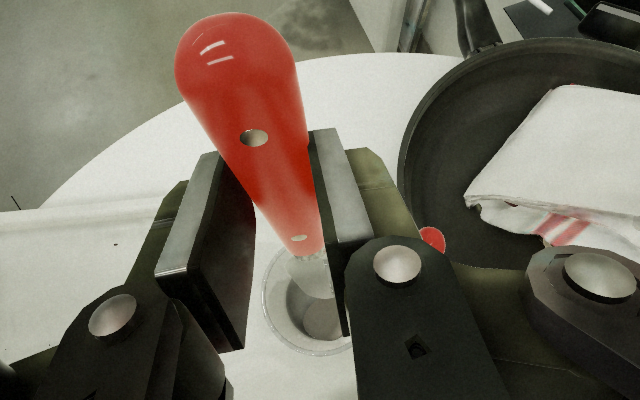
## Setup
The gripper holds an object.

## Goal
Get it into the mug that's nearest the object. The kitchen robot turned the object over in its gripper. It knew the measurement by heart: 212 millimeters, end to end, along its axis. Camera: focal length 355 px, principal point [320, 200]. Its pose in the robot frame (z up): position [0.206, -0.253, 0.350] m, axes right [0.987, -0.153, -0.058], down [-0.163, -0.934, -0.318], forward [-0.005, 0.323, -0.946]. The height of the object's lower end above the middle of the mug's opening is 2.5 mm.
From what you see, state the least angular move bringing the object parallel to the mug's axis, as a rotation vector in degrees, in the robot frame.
[6, 1, 0]

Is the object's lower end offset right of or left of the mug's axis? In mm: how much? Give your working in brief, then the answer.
Bottom at [326, 298], mug at [319, 291]
Gap along the axis ≈ 2.5 mm
Pushed straight in, it lands at [327, 298]
Its miss has a component of 7.6 px right
Scale that way ≈ 1.47 px/mm
Offset = 7.6 / 1.47 = 5.2 mm
Final answer: 5.2 mm right

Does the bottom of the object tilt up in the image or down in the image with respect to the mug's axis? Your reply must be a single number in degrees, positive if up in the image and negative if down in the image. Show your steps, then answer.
Bottom at [326, 298]
50 mm back along its center line: [320, 282]
If it were straight, that would be at [323, 292]
The difference has a component of 9.9 px up in the image
At about 1.91 px/mm, that's 9.9 / 1.91 = 5.2 mm
Its tail end leans asin(5.2 / 50) = 6° that way, so its bottom points down in the image
Final answer: -6

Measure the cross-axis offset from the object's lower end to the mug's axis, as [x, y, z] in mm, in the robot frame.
[-4.4, 5.0, 0.0]

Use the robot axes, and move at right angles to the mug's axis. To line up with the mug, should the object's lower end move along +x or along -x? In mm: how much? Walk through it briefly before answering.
Move right ≈ -5.2 mm, along [0.99, -0.15, 0.00]
Move down in the image ≈ -4.2 mm, along [-0.15, -0.99, 0.00]
x: -5.2 × 0.99 + -4.2 × -0.15 = -4.5 mm
Final answer: 4.5 mm -x

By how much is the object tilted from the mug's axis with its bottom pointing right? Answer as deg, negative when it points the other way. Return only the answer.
2

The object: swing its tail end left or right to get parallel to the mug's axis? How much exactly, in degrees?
2° right

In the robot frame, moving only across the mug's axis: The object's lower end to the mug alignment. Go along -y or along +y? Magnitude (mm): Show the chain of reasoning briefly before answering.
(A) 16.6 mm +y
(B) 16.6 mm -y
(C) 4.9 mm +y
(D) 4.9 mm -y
Move right ≈ -5.2 mm, along [0.99, -0.15, 0.00]
Move down in the image ≈ -4.2 mm, along [-0.15, -0.99, 0.00]
y: -5.2 × -0.15 + -4.2 × -0.99 = 4.9 mm
Final answer: C

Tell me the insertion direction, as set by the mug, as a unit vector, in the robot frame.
[0.00, 0.00, -1.00]

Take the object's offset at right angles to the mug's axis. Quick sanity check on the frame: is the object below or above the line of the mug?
Below

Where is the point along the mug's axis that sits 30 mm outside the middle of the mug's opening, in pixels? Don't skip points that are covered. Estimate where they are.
[316, 288]

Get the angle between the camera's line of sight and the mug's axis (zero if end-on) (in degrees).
5

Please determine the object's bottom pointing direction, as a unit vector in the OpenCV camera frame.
[0.09, 0.41, 0.91]

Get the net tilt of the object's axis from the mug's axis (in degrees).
6
